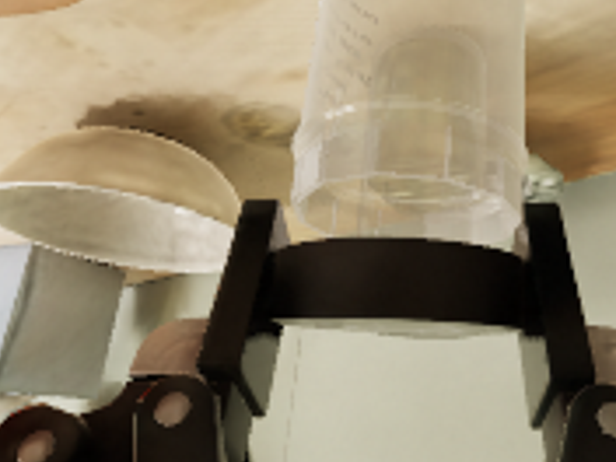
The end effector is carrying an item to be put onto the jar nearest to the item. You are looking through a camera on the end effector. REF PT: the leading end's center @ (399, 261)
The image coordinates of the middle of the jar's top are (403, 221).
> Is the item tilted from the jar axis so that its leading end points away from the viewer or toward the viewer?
toward
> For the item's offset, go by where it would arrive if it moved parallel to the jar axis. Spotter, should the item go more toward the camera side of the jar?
Yes
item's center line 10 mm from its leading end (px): (397, 310)
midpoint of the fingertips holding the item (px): (399, 220)
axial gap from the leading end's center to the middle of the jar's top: 5.7 mm
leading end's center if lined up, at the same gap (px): (402, 249)
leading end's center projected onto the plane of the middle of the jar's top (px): (401, 235)
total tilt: 7°
